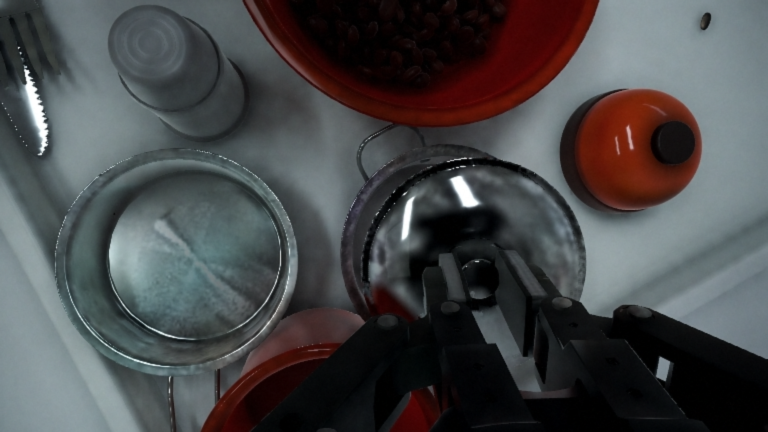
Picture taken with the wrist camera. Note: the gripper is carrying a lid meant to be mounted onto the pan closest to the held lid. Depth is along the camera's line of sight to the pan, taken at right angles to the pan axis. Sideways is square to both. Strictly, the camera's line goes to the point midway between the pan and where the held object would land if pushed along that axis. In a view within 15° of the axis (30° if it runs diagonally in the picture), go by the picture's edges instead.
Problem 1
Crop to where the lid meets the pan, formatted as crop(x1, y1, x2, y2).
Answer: crop(300, 22, 710, 432)
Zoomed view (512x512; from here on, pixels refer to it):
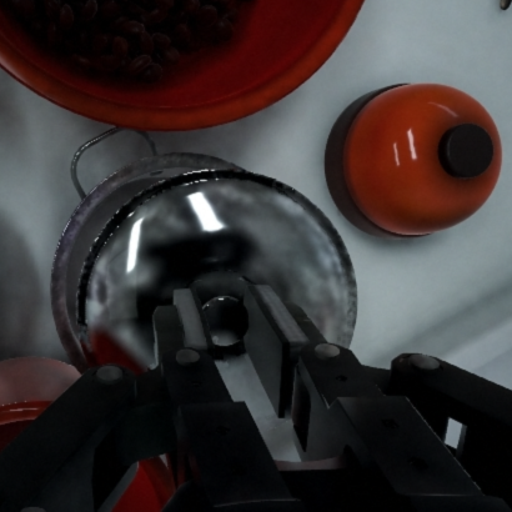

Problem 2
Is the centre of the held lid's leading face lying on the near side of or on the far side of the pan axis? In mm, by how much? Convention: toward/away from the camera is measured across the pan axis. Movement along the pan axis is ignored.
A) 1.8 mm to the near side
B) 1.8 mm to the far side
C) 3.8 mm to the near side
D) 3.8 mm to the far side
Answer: D

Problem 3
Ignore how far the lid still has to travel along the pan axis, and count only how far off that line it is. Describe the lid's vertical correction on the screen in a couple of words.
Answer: Move it up

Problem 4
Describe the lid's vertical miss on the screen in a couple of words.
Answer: Too far down

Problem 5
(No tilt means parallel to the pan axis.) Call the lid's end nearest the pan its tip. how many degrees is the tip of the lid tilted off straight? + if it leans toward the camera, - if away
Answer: -6.3°

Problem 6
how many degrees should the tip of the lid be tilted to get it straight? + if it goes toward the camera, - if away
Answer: +6.3°

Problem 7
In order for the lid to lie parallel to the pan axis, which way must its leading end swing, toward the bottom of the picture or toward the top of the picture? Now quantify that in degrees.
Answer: Down, 10.3°

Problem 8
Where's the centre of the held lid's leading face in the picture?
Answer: [215, 309]

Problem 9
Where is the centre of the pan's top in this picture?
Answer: [185, 287]

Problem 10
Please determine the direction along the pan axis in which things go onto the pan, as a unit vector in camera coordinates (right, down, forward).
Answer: [-0.17, -0.02, 0.99]

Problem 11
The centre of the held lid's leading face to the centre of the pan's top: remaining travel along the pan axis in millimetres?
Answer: 25.0 mm

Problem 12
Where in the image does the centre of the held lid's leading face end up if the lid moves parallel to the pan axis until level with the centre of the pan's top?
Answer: [190, 299]

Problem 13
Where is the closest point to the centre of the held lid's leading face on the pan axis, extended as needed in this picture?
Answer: [209, 295]

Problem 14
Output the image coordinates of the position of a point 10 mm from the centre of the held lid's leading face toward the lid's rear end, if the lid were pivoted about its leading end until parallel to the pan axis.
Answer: [228, 314]
